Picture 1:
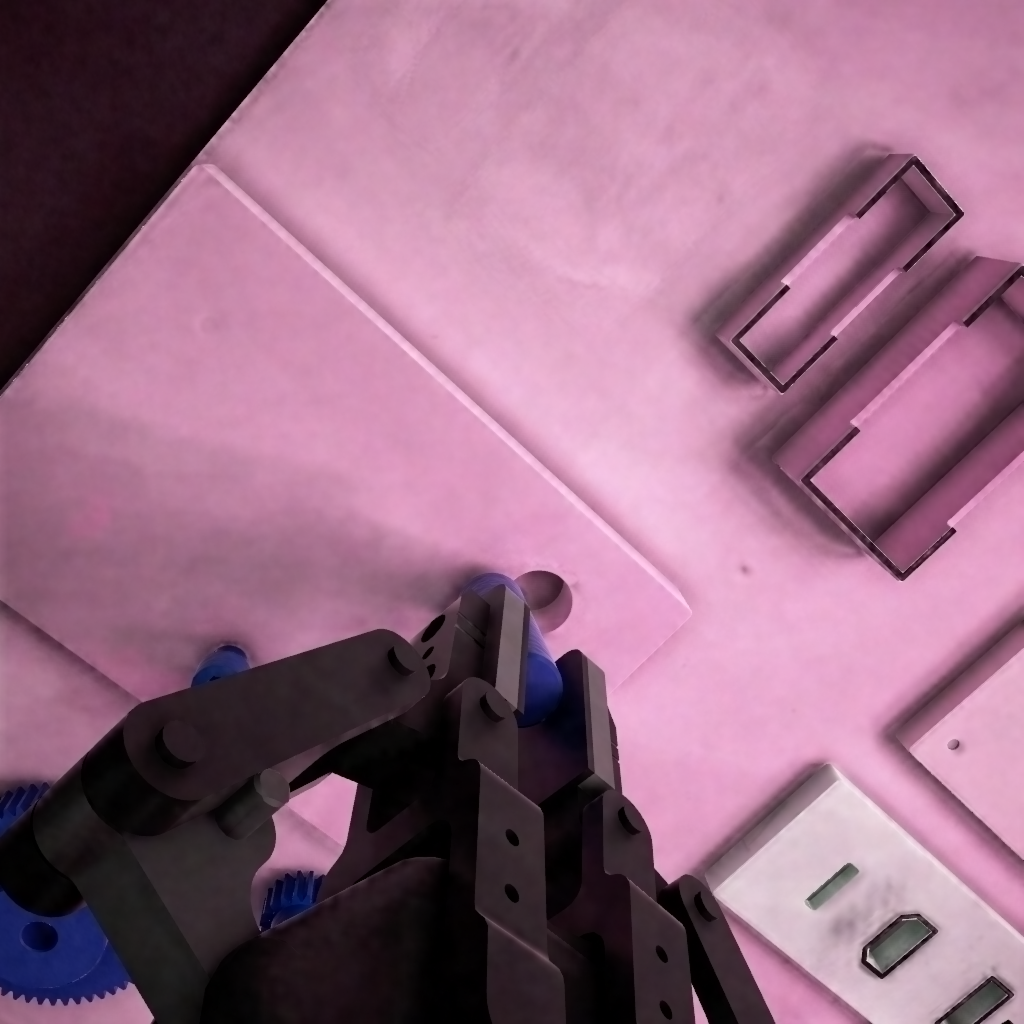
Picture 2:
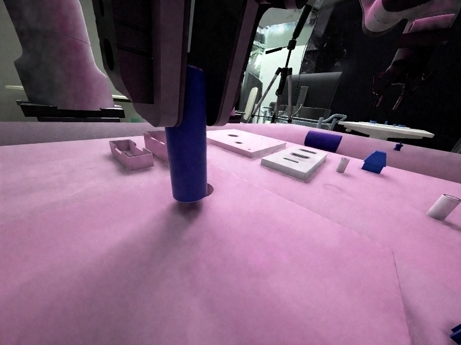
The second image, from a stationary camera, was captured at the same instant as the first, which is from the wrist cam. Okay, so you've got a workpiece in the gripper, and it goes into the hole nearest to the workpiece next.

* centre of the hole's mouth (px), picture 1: (537, 603)
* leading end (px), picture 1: (490, 603)
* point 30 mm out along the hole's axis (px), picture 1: (553, 659)
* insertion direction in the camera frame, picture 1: [-0.09, -0.31, 0.95]
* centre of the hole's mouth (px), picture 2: (198, 188)
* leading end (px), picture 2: (190, 194)
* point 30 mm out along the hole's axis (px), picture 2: (199, 133)
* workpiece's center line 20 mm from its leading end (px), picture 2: (187, 152)
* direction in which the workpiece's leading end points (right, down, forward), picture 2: [-0.05, 0.93, 0.37]
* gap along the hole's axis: 4 mm
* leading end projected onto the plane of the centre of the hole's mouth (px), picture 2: (190, 201)
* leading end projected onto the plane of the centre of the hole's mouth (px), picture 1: (489, 596)
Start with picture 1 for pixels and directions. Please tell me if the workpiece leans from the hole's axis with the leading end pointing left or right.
left
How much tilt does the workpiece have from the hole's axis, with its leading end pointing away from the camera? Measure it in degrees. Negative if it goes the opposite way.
2
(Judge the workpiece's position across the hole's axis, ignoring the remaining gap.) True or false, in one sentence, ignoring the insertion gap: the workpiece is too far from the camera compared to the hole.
False, it is not too far from the camera.
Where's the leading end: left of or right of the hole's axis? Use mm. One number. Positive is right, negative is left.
-11
